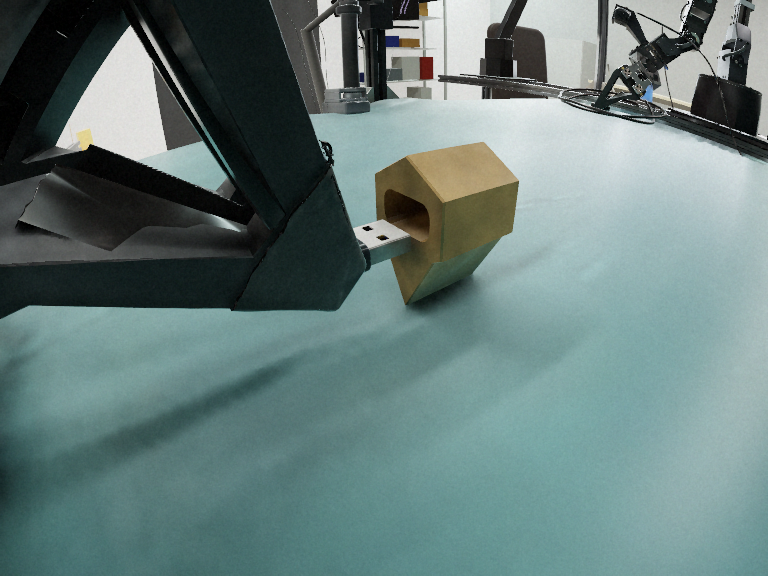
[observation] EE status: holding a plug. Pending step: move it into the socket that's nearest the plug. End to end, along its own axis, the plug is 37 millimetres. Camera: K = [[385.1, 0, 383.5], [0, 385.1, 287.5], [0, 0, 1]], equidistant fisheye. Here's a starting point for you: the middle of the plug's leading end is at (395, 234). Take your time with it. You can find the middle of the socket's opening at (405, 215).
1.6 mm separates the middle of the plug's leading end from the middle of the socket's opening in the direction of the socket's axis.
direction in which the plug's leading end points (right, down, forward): [0.82, -0.33, 0.47]
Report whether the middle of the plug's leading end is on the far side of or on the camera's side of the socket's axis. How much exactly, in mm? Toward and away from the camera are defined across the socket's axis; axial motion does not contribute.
4.4 mm to the far side
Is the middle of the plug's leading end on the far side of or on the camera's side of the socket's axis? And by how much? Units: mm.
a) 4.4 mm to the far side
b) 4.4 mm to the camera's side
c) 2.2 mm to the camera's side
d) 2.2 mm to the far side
a
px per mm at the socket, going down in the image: 4.2
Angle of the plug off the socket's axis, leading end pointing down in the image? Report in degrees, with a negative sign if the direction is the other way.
1
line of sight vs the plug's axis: 57°
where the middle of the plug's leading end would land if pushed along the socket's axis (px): (400, 232)
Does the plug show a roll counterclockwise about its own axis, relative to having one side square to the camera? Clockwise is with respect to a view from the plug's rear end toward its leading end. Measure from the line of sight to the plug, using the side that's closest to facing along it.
no
